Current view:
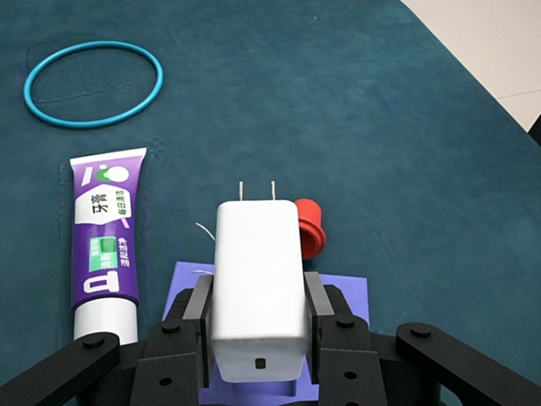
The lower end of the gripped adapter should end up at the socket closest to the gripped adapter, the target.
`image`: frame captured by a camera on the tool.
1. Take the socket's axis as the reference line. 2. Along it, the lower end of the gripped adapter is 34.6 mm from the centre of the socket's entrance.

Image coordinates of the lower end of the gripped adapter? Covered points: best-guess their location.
(260,318)
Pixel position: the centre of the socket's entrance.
(266,336)
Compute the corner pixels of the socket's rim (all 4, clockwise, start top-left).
(241,285), (300,290), (295,397), (227,390)
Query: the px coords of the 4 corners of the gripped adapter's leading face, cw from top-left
(230,266), (287,264), (295,381), (227,383)
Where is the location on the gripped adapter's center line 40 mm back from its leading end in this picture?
(258,274)
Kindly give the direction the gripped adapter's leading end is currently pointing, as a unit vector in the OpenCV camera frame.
[-0.01, 0.60, 0.80]
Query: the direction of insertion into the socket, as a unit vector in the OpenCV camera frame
[-0.02, 0.60, 0.80]
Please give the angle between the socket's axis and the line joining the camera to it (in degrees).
19°
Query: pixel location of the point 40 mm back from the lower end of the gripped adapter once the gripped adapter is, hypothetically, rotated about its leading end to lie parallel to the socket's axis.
(260,275)
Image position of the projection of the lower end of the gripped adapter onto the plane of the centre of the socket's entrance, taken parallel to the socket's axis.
(260,345)
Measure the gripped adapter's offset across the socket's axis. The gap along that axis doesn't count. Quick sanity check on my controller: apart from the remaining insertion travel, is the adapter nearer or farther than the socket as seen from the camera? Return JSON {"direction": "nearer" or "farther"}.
{"direction": "nearer"}
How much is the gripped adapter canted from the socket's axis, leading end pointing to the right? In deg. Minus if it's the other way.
1
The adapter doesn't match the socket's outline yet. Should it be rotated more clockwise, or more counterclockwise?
It should be rotated more clockwise.
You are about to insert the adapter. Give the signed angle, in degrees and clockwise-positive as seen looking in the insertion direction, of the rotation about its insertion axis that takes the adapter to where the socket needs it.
+7°
